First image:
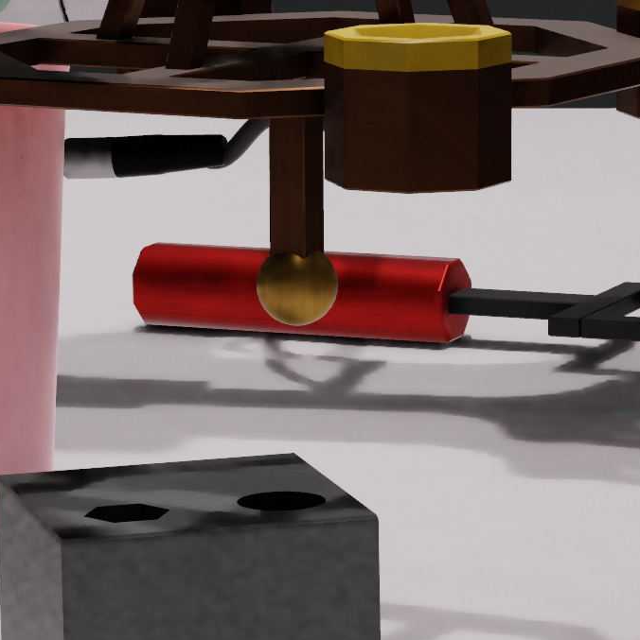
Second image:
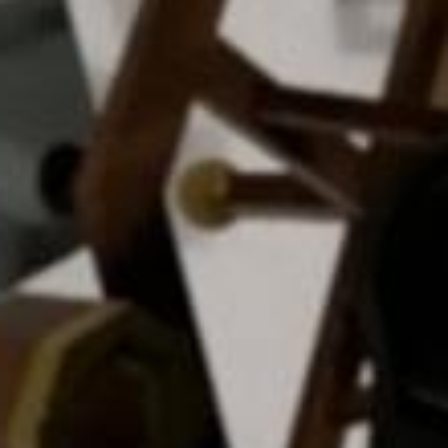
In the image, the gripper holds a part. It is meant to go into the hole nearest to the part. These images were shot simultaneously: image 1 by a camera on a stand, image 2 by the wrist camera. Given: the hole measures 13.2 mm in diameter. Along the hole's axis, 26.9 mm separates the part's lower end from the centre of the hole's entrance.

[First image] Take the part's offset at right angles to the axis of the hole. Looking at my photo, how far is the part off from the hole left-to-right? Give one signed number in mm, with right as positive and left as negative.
+2.9 mm
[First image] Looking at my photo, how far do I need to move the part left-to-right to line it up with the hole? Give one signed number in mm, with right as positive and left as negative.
-2.9 mm
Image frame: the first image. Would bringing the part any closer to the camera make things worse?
Yes
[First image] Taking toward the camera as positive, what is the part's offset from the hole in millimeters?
2.0 mm
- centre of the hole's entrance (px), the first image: [281, 500]
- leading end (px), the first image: [297, 325]
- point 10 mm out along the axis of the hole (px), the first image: [279, 435]
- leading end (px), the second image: [185, 193]
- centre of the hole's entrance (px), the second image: [65, 179]
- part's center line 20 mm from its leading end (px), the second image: [278, 196]
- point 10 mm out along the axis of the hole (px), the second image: [103, 180]
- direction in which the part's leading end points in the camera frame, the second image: [-0.76, 0.03, 0.65]
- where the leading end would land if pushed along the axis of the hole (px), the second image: [79, 188]
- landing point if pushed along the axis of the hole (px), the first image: [301, 503]
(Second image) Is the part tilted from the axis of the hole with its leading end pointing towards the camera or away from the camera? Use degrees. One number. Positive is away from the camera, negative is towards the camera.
-1
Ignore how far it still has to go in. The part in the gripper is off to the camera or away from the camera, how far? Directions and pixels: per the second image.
Away from the camera, 3.2 mm.
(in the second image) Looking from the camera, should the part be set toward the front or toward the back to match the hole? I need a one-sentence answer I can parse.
It should be set toward the front.
